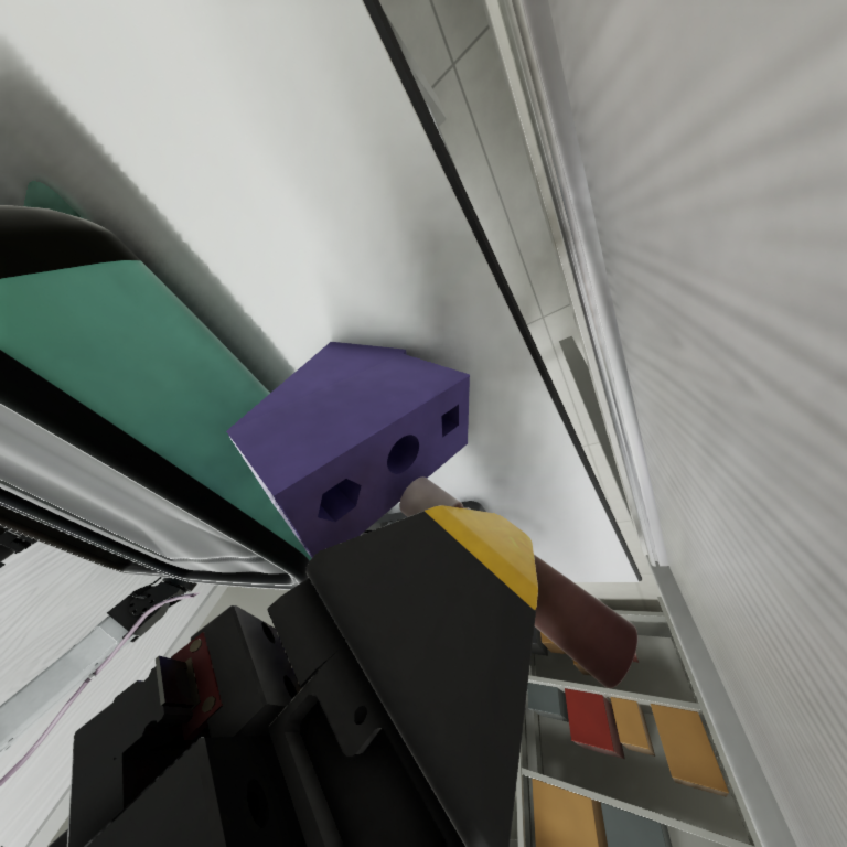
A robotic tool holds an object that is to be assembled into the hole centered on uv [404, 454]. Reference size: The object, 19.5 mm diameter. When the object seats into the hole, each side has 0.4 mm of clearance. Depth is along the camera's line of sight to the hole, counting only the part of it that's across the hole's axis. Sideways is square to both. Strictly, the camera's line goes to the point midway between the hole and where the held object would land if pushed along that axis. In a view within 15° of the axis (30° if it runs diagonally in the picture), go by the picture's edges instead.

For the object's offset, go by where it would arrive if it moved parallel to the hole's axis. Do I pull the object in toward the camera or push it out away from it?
Pull it in toward the camera, 12.0 mm.

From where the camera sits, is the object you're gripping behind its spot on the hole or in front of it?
Behind

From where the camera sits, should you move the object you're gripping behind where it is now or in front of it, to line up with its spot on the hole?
In front

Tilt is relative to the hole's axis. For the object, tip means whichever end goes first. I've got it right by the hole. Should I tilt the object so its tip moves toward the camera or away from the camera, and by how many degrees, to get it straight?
Tip away from the camera, 4°

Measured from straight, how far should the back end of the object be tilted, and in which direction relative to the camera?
4°, toward the camera

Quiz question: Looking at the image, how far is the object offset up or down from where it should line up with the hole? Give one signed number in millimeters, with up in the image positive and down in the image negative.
-12.5 mm

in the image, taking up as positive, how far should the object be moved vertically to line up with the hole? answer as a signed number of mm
+12.5 mm

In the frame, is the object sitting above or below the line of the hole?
Below
